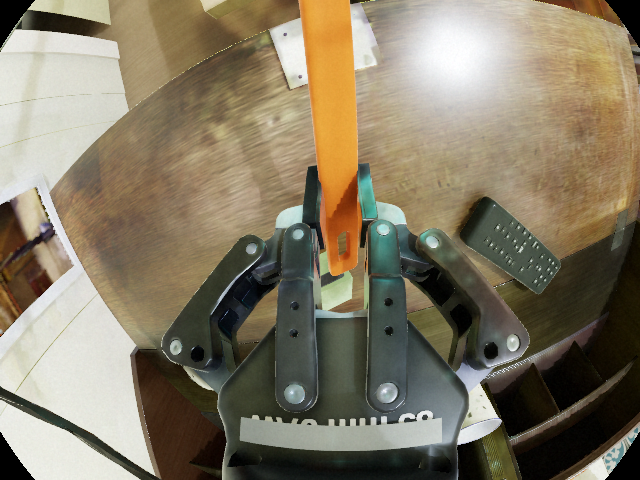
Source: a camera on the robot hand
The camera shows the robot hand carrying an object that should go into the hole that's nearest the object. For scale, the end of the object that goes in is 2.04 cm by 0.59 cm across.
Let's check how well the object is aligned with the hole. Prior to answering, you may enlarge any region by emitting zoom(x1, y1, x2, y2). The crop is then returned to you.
zoom(290, 190, 420, 320)
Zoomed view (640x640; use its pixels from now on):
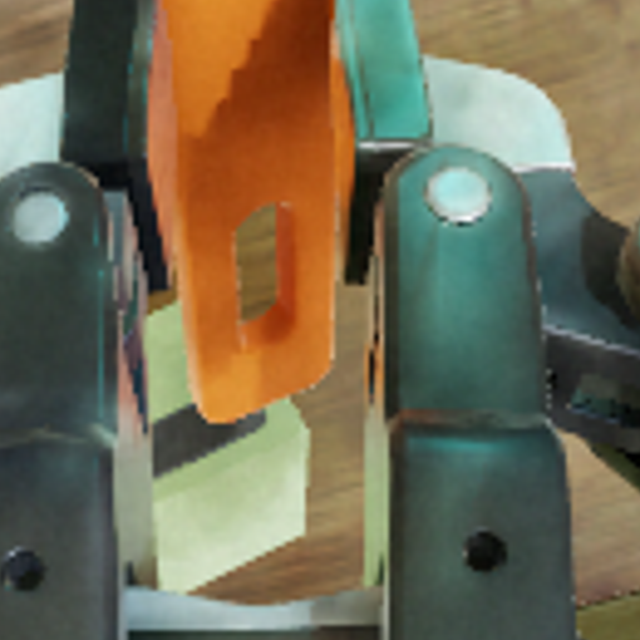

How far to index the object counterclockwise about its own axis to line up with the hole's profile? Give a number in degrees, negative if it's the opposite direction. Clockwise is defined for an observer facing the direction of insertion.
0.8

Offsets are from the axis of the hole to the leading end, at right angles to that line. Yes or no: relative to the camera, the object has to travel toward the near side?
No

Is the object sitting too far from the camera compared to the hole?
No

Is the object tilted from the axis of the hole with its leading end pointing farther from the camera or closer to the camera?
closer

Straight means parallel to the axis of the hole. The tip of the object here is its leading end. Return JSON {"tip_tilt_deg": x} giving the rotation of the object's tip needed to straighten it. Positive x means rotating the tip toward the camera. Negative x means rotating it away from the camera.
{"tip_tilt_deg": -7.9}

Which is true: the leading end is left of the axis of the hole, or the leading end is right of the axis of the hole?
right

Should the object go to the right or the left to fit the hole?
It should go to the left.
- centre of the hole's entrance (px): [184, 435]
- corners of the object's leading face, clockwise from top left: [195, 402], [310, 352], [330, 381], [214, 433]
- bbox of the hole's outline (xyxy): [111, 386, 257, 486]
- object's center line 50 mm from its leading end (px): [249, 134]
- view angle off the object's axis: 34.6°
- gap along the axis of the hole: 26.9 mm
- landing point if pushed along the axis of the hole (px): [265, 468]
